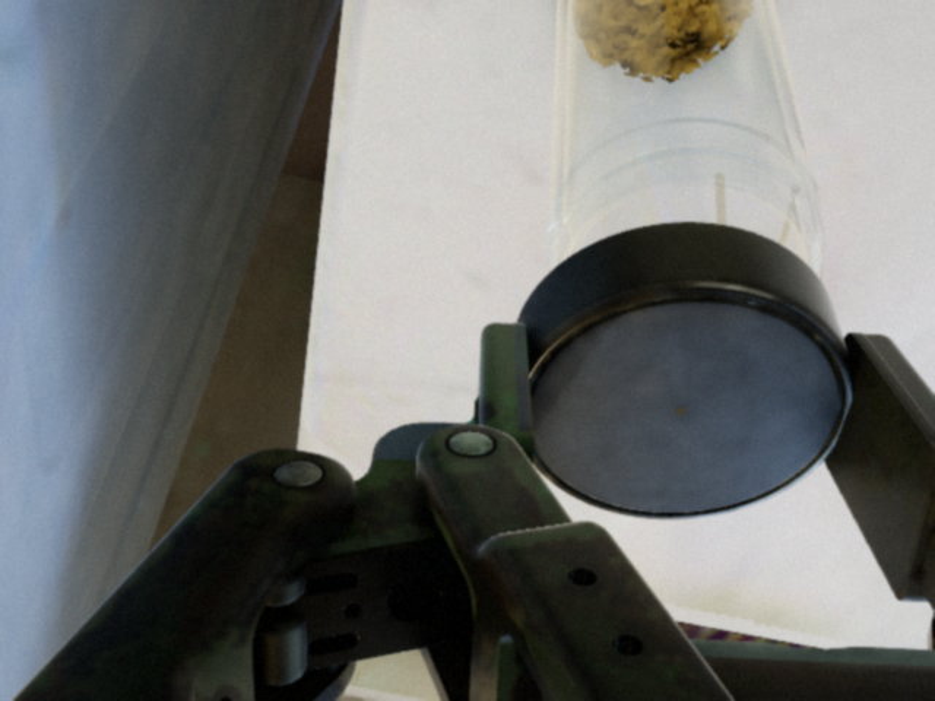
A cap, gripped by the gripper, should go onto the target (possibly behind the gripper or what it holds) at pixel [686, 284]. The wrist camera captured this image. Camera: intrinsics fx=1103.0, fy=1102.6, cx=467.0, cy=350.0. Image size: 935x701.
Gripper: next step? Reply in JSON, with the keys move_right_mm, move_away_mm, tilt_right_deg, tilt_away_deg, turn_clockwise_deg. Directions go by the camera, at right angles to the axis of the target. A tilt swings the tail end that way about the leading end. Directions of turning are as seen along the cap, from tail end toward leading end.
{"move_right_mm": 2.9, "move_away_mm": 1.9, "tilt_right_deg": -4, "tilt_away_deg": 2, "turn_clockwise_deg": 0}
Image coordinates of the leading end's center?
[671, 350]
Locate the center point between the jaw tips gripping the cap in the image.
[673, 377]
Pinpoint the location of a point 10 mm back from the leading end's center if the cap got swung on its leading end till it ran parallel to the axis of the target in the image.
[673, 397]
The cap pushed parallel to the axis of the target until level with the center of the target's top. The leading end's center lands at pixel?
[668, 277]
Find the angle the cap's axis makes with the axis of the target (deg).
5°
